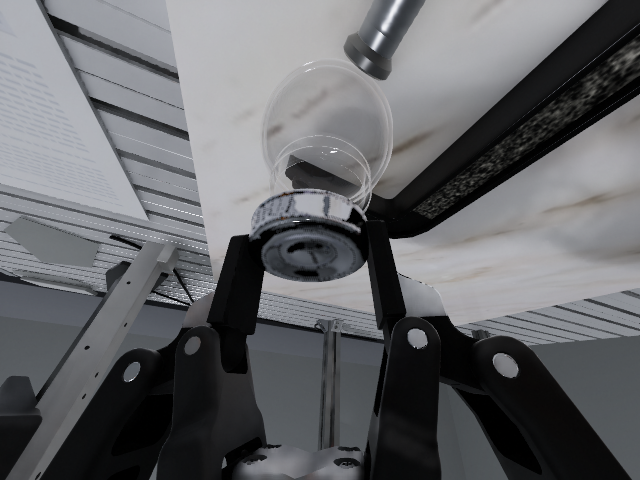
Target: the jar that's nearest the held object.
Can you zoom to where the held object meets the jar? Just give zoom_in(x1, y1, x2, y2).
zoom_in(170, 110, 350, 290)
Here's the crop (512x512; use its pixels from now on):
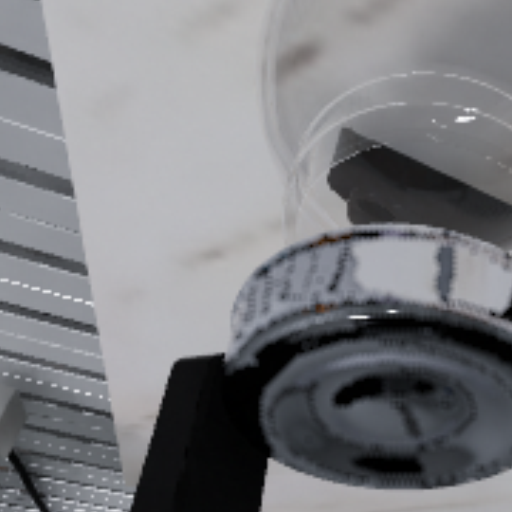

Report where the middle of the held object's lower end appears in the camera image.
(399, 347)

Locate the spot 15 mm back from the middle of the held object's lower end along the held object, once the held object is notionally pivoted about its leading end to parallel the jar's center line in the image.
(387, 428)

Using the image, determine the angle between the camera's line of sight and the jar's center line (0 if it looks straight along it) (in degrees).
45°

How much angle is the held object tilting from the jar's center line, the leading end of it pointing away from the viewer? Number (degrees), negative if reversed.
1

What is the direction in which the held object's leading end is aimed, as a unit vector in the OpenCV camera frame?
[0.01, -0.82, 0.58]

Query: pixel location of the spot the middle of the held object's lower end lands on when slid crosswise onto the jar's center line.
(416, 322)

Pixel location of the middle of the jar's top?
(424, 259)

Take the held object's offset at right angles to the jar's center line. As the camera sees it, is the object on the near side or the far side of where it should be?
the far side

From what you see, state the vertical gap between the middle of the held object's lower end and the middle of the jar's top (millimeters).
14 mm

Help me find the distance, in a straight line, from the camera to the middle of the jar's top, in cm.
10.0 cm

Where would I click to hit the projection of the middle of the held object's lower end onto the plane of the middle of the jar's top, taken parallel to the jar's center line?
(407, 286)

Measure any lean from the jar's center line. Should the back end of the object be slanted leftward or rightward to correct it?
It should be slanted leftward.

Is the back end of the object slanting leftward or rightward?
It slants rightward.

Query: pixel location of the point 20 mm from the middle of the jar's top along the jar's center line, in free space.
(412, 356)

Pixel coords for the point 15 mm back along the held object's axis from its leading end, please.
(395, 428)
